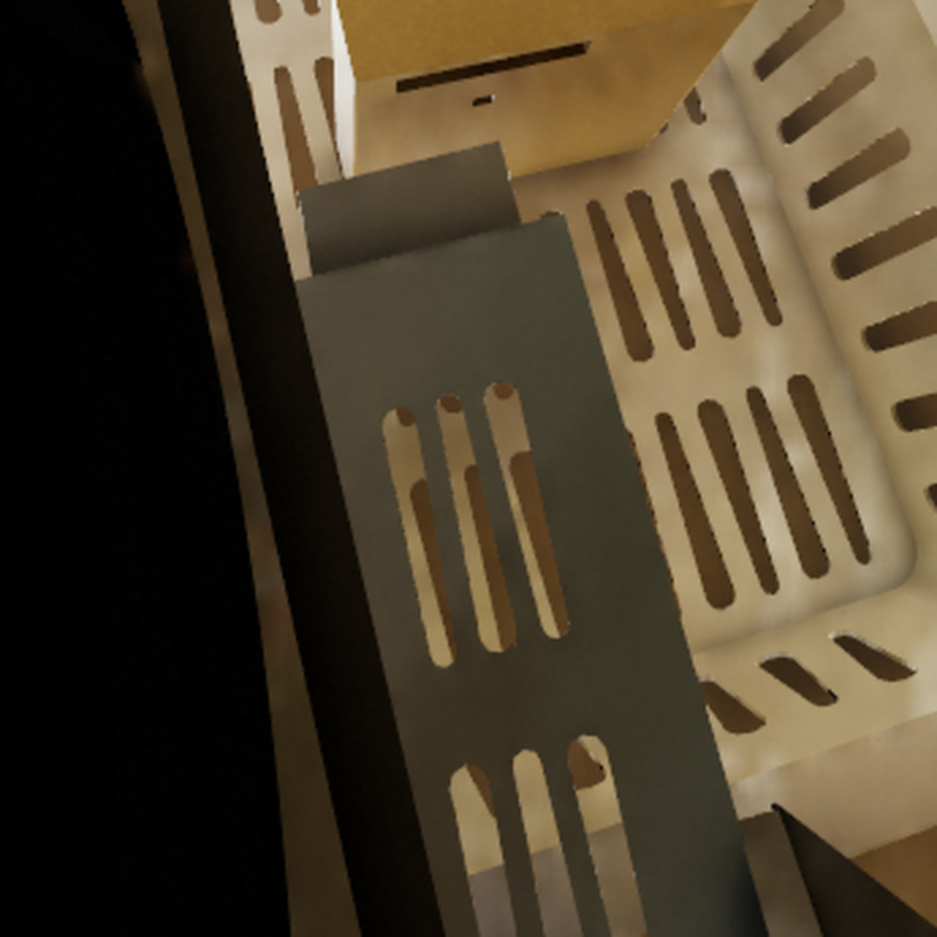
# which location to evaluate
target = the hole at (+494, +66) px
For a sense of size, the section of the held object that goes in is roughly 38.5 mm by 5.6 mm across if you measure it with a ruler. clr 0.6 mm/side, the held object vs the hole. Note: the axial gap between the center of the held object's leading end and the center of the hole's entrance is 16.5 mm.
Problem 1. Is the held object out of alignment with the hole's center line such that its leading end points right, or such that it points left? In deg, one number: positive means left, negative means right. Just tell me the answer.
-1
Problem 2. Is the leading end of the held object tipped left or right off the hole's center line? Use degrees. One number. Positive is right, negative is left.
1
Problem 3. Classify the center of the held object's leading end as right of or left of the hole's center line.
Left
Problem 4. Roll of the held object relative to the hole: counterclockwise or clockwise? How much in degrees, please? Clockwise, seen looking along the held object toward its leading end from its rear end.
Counterclockwise, 9 degrees
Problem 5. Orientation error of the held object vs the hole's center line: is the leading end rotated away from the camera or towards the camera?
Away
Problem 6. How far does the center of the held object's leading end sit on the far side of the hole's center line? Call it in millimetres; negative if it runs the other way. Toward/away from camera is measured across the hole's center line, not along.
-4.2
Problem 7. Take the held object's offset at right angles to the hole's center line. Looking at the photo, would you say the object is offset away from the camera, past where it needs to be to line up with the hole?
No
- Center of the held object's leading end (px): (400, 170)
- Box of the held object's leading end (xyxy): [296, 140, 501, 199]
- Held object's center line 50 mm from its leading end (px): (462, 451)
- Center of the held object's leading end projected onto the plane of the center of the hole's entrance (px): (380, 89)
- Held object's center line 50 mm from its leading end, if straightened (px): (469, 450)
